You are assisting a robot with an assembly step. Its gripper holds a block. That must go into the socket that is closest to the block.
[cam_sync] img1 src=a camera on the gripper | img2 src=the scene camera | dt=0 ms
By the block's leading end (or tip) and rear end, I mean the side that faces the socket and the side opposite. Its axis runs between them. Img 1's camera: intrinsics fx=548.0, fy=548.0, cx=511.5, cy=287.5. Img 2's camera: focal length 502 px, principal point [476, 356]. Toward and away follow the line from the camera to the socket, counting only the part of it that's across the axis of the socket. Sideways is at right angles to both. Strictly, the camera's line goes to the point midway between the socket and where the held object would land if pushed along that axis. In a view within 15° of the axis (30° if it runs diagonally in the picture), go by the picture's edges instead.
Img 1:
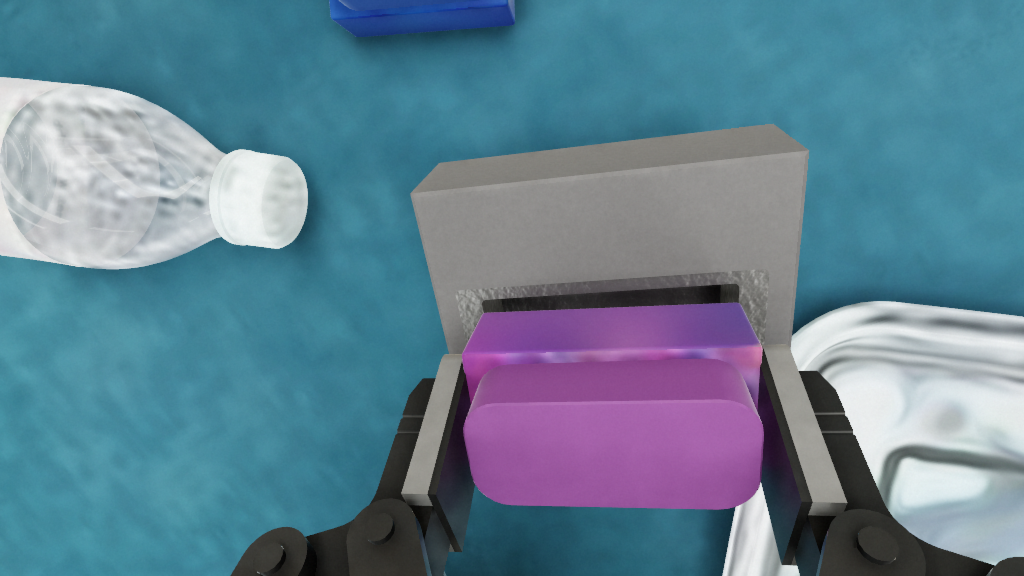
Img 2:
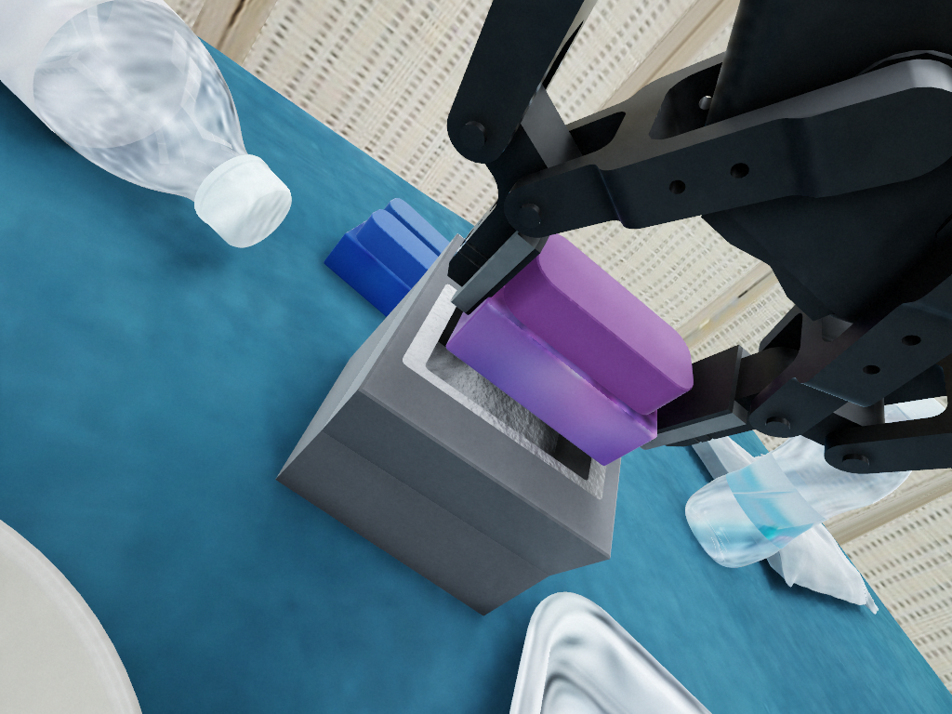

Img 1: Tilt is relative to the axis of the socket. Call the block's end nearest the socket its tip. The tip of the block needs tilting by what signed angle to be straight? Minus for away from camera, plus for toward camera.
+5°
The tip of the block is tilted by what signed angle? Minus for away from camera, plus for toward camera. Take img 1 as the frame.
-5°
